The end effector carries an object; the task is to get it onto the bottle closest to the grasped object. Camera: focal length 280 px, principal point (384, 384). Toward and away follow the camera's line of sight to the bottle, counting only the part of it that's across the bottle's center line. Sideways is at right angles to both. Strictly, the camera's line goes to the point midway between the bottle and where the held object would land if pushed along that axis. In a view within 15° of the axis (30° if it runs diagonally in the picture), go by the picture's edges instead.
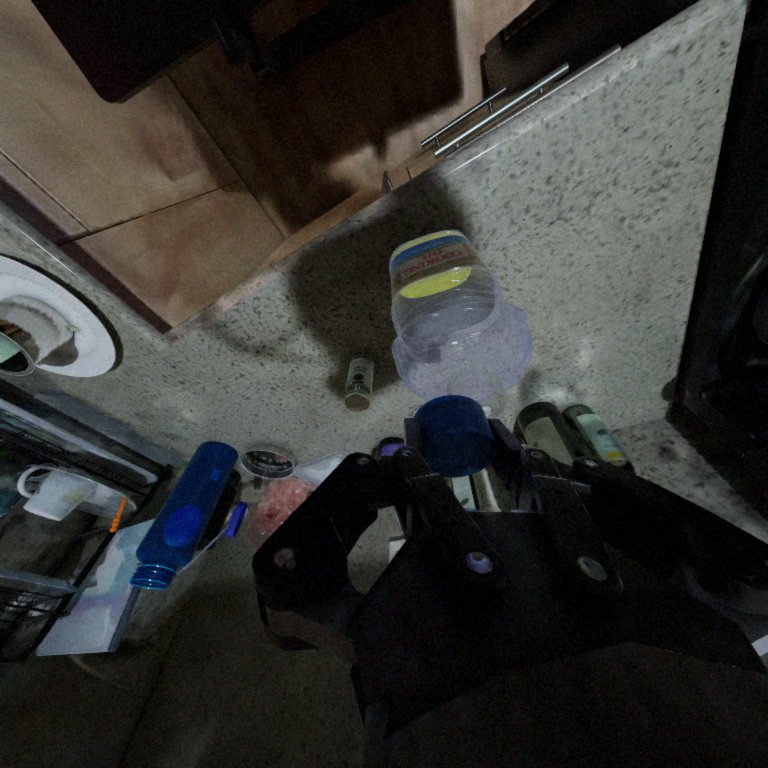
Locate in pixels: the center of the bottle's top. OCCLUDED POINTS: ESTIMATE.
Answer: (479, 408)

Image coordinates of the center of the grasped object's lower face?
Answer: (447, 419)

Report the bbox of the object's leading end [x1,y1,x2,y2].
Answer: [413, 393, 483, 440]

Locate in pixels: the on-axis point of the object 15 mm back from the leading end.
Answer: (452, 439)

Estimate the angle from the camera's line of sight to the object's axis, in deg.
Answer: 50.2

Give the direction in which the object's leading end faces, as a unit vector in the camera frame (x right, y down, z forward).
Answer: [-0.01, -0.67, 0.75]

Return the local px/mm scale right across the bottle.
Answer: 1.6

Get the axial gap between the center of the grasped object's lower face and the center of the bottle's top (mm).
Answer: 14.9

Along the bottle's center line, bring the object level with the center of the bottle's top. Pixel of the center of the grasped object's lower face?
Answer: (444, 401)

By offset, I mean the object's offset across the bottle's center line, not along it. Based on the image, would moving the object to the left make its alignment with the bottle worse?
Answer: Yes

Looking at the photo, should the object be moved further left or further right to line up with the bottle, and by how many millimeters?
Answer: Further right, 19.9 mm

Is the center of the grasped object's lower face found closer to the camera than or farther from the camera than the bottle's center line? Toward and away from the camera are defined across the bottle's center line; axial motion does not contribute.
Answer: Closer

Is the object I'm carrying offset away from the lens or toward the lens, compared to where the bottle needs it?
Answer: It's offset toward the lens.
